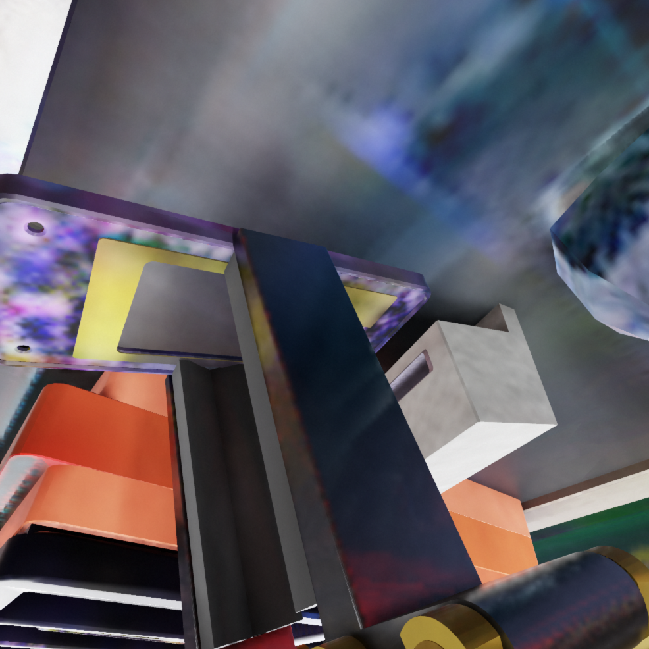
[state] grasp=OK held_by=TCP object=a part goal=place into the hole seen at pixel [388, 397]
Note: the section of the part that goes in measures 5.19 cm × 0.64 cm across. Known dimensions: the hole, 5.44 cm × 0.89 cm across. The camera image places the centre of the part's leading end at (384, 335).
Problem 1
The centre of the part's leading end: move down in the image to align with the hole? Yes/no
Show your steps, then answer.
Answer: Leading end at (384, 335), hole at (388, 397)
Gap along the axis ≈ 28.3 mm
Pushed straight in, it lands at (450, 344)
Its miss has a component of 58.2 px up in the image
Scale that way ≈ 2.6 px/mm
Offset = 58.2 / 2.6 = 22.4 mm
=> Yes

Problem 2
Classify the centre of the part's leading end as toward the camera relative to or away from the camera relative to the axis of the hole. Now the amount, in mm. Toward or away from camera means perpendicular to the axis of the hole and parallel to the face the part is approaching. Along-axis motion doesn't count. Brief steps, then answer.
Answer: Leading end at (384, 335), hole at (388, 397)
Gap along the axis ≈ 28.3 mm
Pushed straight in, it lands at (450, 344)
Its miss has a component of 56.1 px toward the camera
Scale that way ≈ 1.65 px/mm
Offset = 56.1 / 1.65 = 34.0 mm
=> Toward, 34.0 mm

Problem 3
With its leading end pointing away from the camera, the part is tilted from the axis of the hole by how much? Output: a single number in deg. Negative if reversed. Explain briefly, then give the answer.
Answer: If it were straight, the part would be seen about 56° from end-on
It's seen about 51° from end-on
Its rear end leans 56 - 51 = 5° toward the camera, so its leading end points away from the camera
=> 5

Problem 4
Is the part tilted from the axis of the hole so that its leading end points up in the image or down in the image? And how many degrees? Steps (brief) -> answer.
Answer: Leading end at (384, 335)
50 mm back along its center line: (238, 316)
If it were straight, that would be at (233, 313)
The difference has a component of 3.4 px down in the image
At about 3.71 px/mm, that's 3.4 / 3.71 = 0.9 mm
Its rear end leans asin(0.9 / 50) = 1° that way, so its leading end points up in the image
=> Up, 1 deg

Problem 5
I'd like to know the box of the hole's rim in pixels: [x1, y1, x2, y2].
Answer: [355, 352, 430, 435]

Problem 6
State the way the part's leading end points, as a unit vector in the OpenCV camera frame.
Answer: [0.83, 0.11, 0.55]

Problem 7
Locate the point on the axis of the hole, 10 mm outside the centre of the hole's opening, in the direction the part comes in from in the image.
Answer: (368, 396)

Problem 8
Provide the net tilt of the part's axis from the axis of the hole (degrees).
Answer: 5 deg
